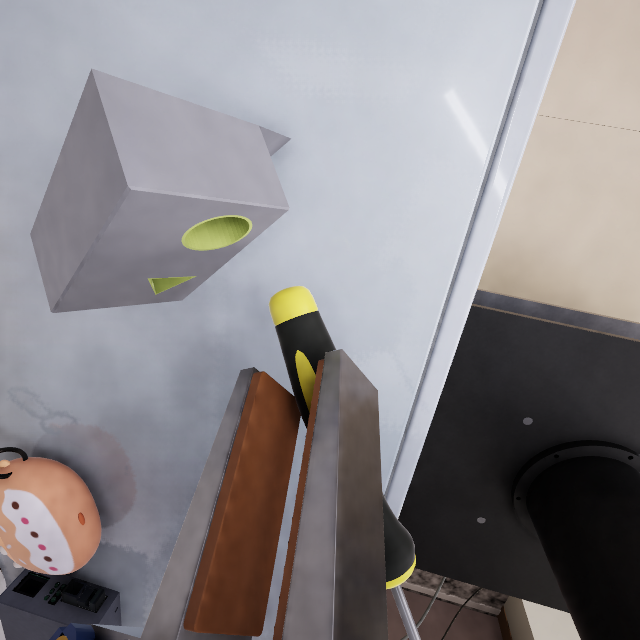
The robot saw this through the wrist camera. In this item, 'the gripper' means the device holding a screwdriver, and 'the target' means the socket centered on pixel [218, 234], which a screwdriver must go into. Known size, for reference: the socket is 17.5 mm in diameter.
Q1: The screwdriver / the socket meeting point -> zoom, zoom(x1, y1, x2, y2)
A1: zoom(130, 140, 360, 370)
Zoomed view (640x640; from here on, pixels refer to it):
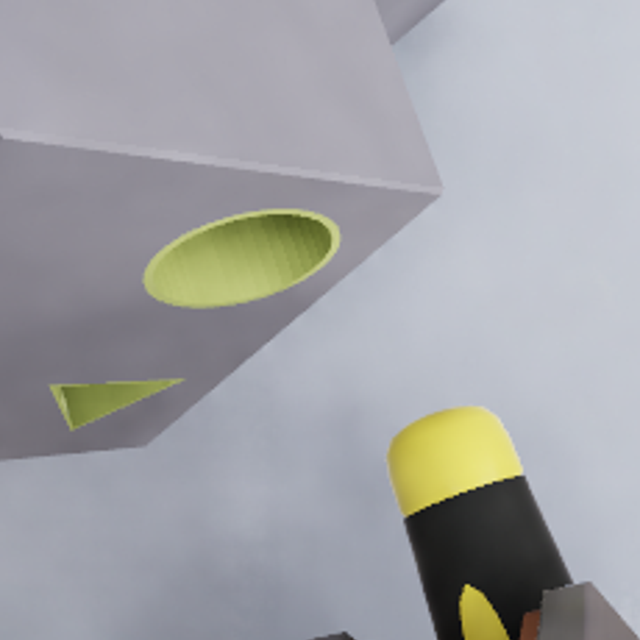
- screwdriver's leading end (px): (434, 415)
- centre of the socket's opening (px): (244, 261)
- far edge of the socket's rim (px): (261, 294)
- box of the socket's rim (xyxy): [153, 214, 332, 303]
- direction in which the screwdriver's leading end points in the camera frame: [-0.35, -0.93, 0.07]
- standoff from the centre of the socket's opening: 18 mm
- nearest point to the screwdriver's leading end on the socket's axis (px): (303, 433)
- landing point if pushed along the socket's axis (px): (378, 261)
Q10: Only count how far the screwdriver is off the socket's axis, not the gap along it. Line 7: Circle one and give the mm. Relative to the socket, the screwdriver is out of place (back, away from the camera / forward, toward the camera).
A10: Back, away from the camera, 10 mm
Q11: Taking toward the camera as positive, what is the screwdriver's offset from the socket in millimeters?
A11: -10 mm
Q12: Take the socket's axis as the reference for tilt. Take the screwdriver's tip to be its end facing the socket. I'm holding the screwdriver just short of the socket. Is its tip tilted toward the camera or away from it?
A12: Toward the camera.
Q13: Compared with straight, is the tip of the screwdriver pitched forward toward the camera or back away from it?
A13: The tip is pitched forward toward the camera.
